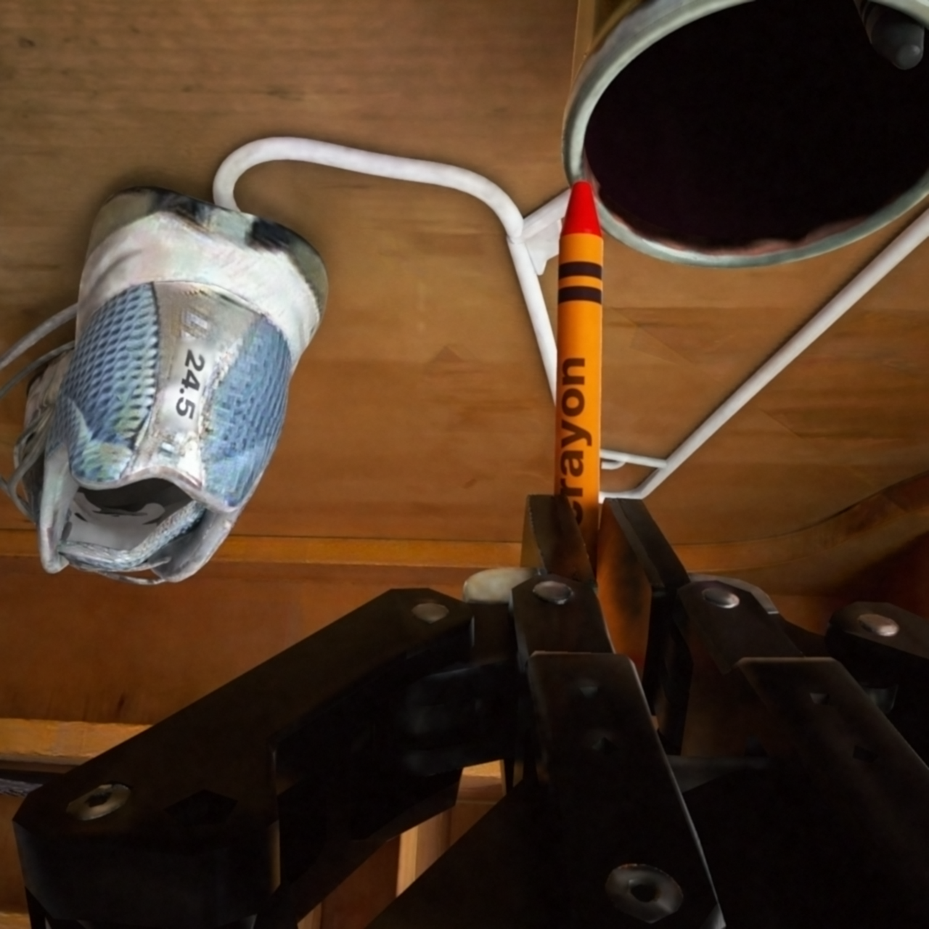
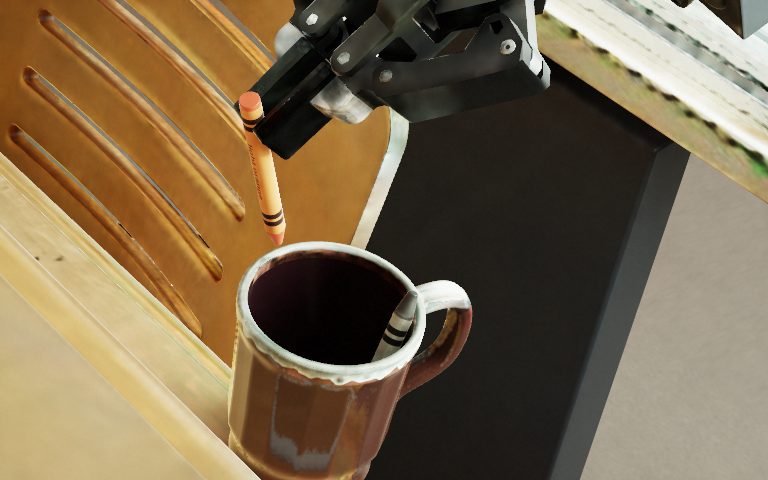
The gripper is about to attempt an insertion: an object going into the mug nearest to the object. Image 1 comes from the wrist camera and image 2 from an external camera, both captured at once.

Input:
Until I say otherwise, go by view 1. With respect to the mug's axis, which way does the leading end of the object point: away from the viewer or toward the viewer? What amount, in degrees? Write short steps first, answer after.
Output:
If it were straight, the object would be seen about 49° from end-on
It's seen about 68° from end-on
Its tail end leans 68 - 49 = 19° away from the viewer, so its leading end points toward the viewer
Final answer: 19 degrees toward

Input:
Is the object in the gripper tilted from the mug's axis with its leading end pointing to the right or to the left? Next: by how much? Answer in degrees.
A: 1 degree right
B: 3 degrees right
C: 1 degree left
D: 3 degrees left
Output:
B
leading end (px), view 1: (581, 182)
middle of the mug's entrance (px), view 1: (761, 151)
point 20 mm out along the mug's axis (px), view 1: (769, 237)
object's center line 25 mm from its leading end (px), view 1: (579, 313)
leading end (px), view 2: (278, 242)
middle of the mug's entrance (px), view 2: (332, 303)
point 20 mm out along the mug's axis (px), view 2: (340, 265)
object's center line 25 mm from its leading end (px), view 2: (270, 204)
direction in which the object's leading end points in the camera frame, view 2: [0.08, 0.58, 0.81]
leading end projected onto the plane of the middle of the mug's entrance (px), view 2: (276, 254)
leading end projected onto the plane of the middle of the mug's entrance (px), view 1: (581, 156)
